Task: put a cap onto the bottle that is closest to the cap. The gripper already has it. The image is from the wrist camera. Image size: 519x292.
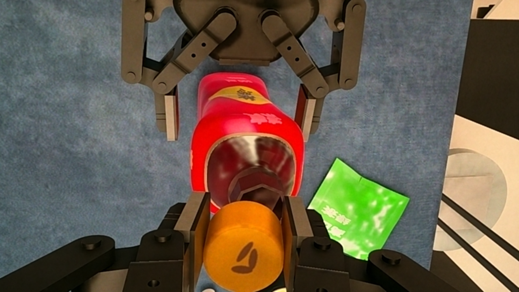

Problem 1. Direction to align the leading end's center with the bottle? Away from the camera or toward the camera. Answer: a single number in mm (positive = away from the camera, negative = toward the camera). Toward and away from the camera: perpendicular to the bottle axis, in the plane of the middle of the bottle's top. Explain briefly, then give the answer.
Leading end at (244, 234), bottle at (260, 210)
Gap along the axis ≈ 12.9 mm
Pushed straight on, it lands at (242, 218)
Its miss has a component of 4.1 px away from the camera
Scale that way ≈ 2.05 px/mm
Offset = 4.1 / 2.05 = 2.0 mm
Final answer: -2.0
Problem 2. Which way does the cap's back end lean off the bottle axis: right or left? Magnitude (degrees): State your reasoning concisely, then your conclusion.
Leading end at (244, 234)
10 mm back along its center line: (244, 248)
If it were straight, that would be at (247, 247)
The difference has a component of 3.2 px left
At about 2.64 px/mm, that's 3.2 / 2.64 = 1.2 mm
Its back end leans asin(1.2 / 10) = 7° that way, so its leading end points right
Final answer: 7° left
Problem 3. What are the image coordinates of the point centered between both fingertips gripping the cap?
(245, 223)
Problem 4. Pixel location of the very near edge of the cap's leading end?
(237, 201)
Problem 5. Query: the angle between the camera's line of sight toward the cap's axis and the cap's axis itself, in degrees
32
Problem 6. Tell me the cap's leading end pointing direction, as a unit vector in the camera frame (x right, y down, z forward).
[-0.01, -0.34, 0.94]
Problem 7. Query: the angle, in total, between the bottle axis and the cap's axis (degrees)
7
